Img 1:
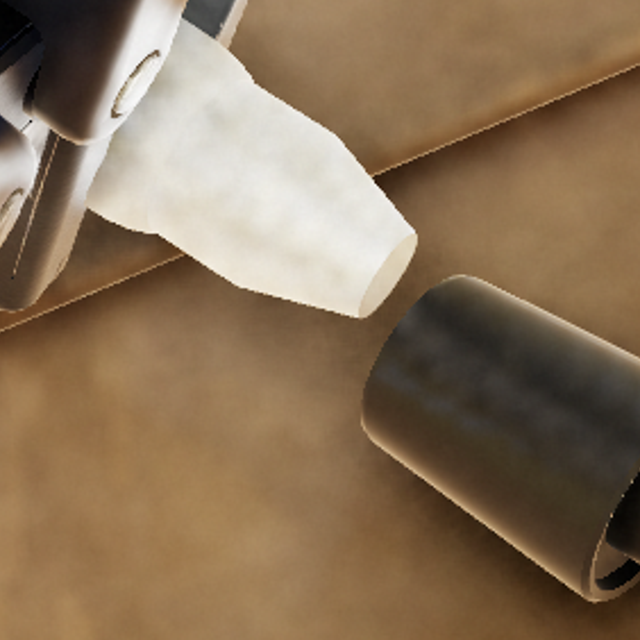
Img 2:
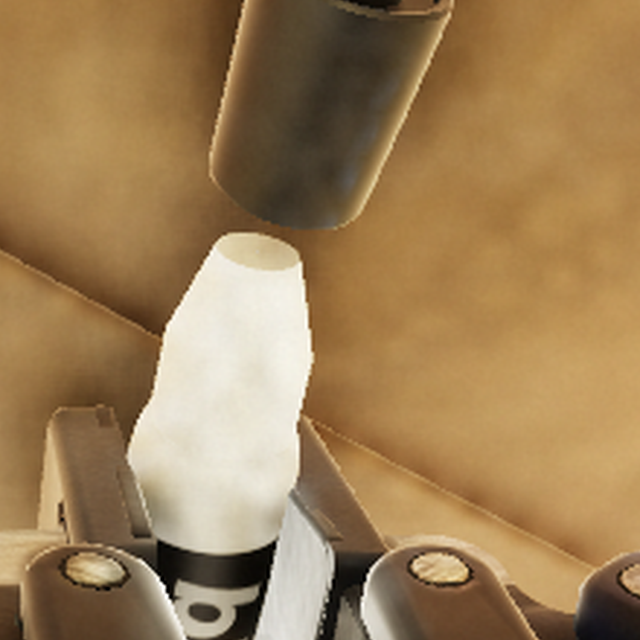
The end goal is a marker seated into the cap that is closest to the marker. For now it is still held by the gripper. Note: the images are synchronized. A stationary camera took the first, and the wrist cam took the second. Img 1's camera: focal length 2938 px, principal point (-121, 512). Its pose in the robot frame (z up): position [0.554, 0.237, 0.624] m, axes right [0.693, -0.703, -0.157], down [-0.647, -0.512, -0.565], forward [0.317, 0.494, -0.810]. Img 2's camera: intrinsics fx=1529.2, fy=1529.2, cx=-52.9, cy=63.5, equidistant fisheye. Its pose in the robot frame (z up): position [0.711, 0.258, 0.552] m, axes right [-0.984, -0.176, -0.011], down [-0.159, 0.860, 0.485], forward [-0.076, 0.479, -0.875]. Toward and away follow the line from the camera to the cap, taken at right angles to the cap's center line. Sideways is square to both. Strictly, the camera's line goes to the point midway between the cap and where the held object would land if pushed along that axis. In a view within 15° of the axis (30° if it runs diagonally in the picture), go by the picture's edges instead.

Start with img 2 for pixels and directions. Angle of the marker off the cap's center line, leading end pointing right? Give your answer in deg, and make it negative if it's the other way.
-7.4
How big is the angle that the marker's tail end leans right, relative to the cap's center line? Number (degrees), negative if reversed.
7.4
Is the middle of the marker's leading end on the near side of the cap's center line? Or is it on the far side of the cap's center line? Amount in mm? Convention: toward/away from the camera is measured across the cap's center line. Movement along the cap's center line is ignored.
5 mm to the near side
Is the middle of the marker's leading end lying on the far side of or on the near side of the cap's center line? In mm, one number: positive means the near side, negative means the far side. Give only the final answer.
5
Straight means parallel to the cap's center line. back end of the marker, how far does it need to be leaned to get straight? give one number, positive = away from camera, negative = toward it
+8.0°
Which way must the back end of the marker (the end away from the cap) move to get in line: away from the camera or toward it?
Away from the camera
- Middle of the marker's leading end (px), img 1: (387, 276)
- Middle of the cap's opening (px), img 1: (422, 358)
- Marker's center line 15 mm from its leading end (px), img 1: (236, 178)
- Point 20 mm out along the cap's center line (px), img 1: (231, 241)
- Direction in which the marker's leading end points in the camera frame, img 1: [0.77, 0.55, -0.32]
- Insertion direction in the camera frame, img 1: [0.70, 0.51, -0.49]
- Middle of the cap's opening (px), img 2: (286, 182)
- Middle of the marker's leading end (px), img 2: (258, 251)
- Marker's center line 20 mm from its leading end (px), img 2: (219, 432)
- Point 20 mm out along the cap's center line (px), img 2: (228, 345)
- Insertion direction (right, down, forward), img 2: [0.18, -0.86, -0.48]
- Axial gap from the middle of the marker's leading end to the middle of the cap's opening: 5 mm
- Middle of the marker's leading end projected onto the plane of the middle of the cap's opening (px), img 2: (273, 207)
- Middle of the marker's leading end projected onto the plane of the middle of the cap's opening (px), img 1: (438, 306)
